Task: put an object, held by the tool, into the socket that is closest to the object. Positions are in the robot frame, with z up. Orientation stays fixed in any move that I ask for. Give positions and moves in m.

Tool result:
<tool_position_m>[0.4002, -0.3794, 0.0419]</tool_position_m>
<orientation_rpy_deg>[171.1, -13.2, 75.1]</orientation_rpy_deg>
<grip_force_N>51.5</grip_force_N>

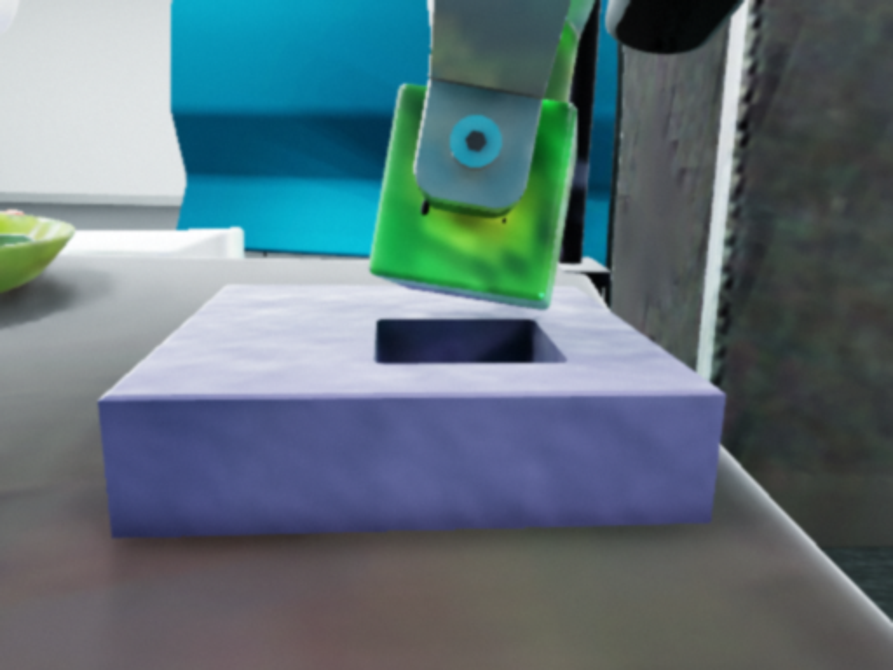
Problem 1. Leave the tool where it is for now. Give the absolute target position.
[0.4002, -0.3794, 0.0419]
